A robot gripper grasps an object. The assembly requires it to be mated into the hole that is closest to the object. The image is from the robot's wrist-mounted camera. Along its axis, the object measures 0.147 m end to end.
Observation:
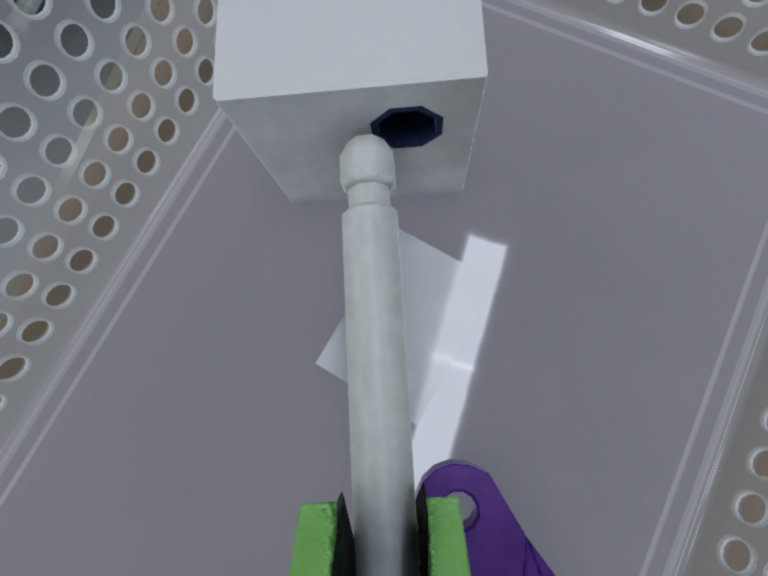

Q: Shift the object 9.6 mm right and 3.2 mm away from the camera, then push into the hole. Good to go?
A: Yes. It's already straight, so go ahead.
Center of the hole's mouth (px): (406, 128)
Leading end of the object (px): (366, 143)
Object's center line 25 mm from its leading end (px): (371, 247)
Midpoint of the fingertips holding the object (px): (384, 524)
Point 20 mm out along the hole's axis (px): (410, 207)
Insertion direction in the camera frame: [-0.03, -0.98, 0.20]
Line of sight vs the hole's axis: 58 degrees
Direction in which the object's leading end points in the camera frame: [-0.05, -0.98, 0.19]
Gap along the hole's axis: 5.2 mm
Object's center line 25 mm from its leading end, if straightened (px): (369, 247)
